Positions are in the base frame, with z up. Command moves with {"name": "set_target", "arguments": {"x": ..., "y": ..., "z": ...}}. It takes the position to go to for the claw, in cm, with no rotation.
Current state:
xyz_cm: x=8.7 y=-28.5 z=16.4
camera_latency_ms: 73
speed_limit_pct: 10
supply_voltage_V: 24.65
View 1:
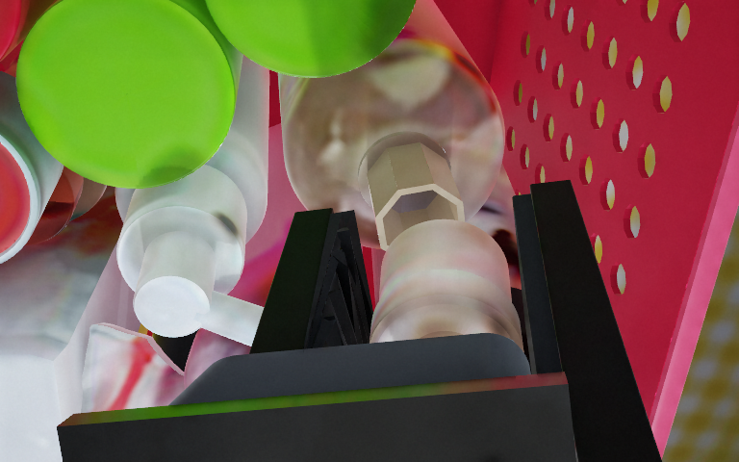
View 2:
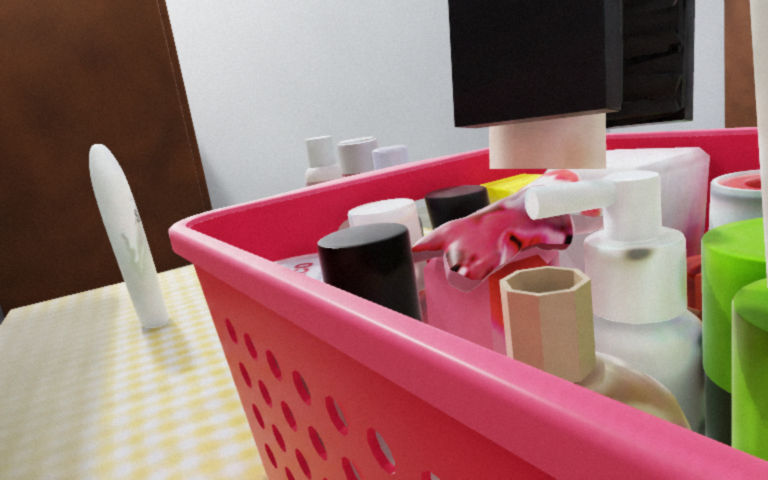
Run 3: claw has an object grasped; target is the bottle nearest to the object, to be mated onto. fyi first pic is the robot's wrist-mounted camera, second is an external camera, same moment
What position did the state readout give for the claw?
x=8.7 y=-28.5 z=16.4
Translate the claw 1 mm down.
{"name": "set_target", "arguments": {"x": 8.7, "y": -28.5, "z": 16.3}}
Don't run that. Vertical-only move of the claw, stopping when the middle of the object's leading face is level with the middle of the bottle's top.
{"name": "set_target", "arguments": {"x": 8.7, "y": -28.5, "z": 13.8}}
